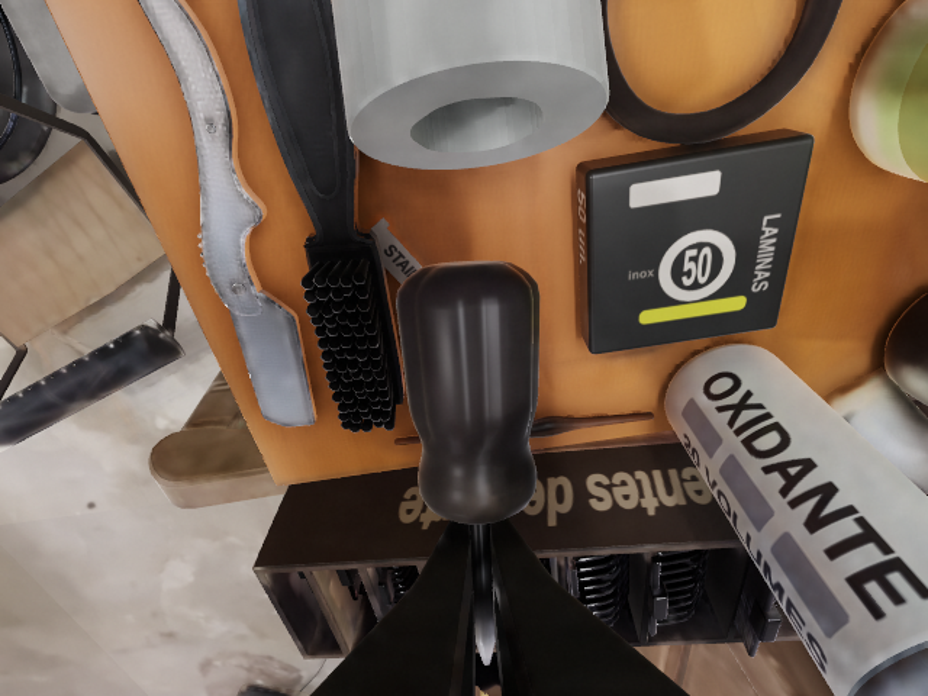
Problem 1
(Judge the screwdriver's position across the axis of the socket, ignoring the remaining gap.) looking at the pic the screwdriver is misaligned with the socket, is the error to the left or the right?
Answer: to the left
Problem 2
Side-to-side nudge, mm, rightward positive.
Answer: 4.9 mm
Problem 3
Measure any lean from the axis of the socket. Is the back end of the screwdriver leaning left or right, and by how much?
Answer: Left, 4°
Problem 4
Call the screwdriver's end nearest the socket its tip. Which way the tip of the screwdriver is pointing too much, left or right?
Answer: It points too much to the right.
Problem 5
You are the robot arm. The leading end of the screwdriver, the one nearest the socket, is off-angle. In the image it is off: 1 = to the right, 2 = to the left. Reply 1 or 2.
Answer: 1
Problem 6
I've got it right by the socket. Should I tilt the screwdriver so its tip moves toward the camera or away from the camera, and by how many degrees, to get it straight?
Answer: Tip away from the camera, 10°
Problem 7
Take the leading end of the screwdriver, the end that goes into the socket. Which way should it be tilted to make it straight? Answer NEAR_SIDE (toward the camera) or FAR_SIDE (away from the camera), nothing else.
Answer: FAR_SIDE
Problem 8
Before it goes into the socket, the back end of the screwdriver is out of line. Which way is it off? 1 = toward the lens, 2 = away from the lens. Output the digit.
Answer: 2
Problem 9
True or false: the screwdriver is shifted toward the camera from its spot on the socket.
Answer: True
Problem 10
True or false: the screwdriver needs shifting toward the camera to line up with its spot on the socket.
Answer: False
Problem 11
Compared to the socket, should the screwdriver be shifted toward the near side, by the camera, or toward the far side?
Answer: Toward the far side, 11.2 mm.
